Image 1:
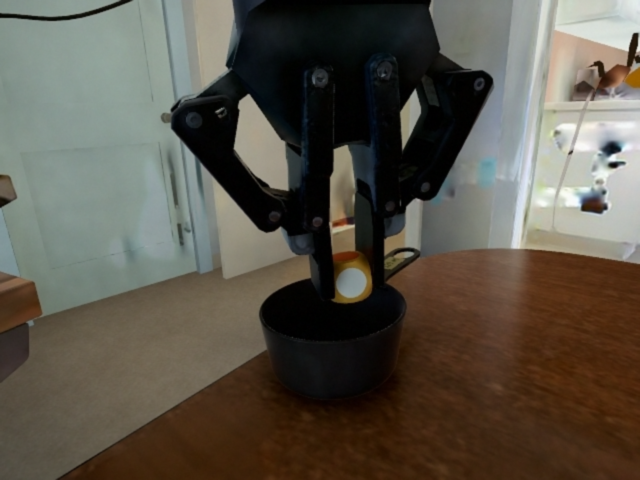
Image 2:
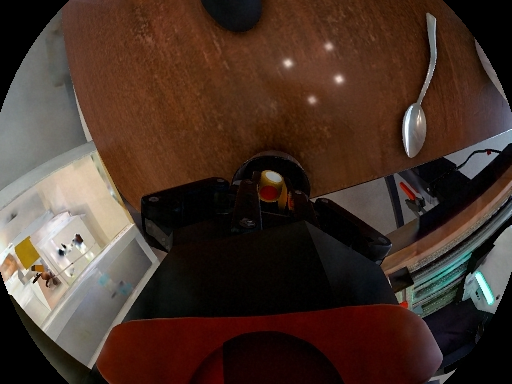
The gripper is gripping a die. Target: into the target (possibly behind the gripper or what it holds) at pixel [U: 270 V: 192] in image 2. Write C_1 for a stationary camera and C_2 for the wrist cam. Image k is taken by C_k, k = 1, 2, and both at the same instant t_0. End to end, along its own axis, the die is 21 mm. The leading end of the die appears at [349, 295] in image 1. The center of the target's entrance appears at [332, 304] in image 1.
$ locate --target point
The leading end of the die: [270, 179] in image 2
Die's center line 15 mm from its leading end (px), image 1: [346, 268]
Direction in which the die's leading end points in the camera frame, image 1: [0.14, 0.96, 0.24]
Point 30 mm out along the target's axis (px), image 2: [266, 207]
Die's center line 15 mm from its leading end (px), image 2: [269, 188]
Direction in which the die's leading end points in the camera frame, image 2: [0.10, -0.56, 0.82]
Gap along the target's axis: 14.2 mm
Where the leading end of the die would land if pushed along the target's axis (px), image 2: [271, 174]
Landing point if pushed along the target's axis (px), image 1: [350, 320]
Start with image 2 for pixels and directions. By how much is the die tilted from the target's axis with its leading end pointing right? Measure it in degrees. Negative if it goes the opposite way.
-5
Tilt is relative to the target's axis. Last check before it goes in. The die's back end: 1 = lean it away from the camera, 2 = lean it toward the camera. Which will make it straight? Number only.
2
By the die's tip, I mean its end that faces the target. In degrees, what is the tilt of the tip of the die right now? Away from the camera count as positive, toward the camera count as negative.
-5°
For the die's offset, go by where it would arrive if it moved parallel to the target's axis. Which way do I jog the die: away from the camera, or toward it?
away
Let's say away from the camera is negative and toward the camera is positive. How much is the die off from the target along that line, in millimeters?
+20.7 mm
